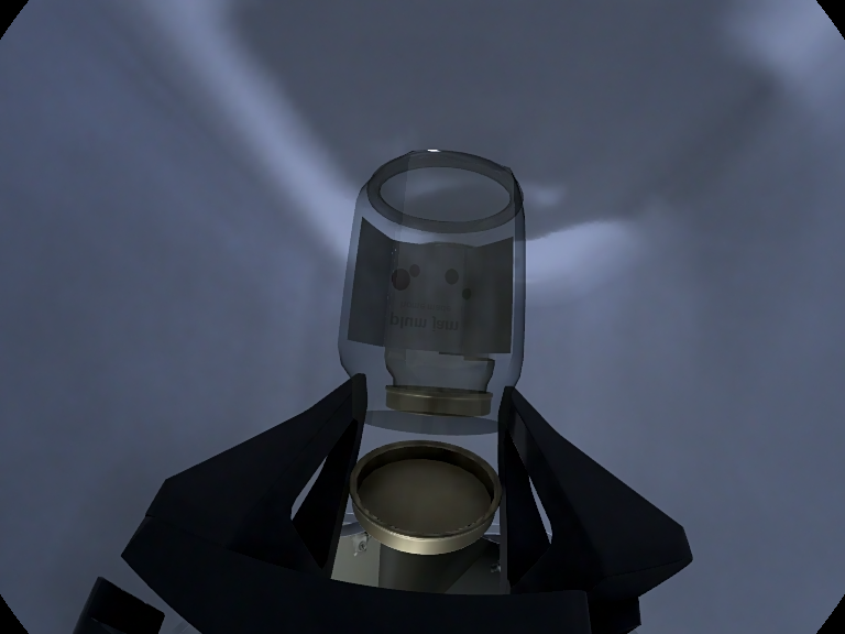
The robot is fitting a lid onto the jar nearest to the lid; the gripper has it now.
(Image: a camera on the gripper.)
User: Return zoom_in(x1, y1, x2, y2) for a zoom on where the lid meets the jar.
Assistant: zoom_in(320, 300, 590, 570)
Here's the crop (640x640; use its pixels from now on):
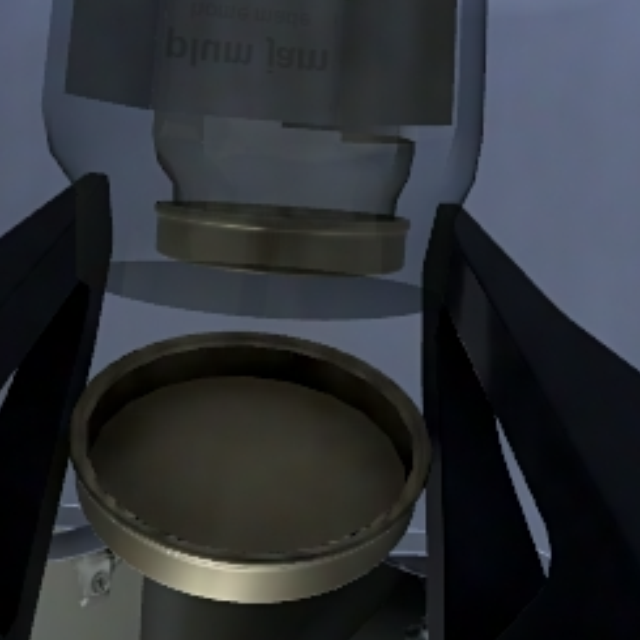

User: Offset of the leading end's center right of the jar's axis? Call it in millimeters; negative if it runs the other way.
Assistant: 0.3

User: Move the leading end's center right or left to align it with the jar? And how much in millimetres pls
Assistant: left, 0.3 mm

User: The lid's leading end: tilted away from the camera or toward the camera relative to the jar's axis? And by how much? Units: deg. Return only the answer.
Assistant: toward, 22°

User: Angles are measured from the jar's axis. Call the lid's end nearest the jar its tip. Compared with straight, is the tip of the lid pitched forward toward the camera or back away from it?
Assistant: The tip is pitched forward toward the camera.

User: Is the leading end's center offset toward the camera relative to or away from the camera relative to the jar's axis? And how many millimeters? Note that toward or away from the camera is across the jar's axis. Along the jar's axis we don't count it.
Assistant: away, 14.0 mm

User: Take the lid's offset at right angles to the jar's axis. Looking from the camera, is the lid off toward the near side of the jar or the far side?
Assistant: Far side
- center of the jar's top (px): (260, 285)
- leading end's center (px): (251, 426)
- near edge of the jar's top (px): (257, 318)
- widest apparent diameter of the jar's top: 370 px
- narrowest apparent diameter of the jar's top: 54 px
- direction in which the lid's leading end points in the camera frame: [0.06, -0.97, -0.22]
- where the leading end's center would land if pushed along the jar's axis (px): (264, 270)
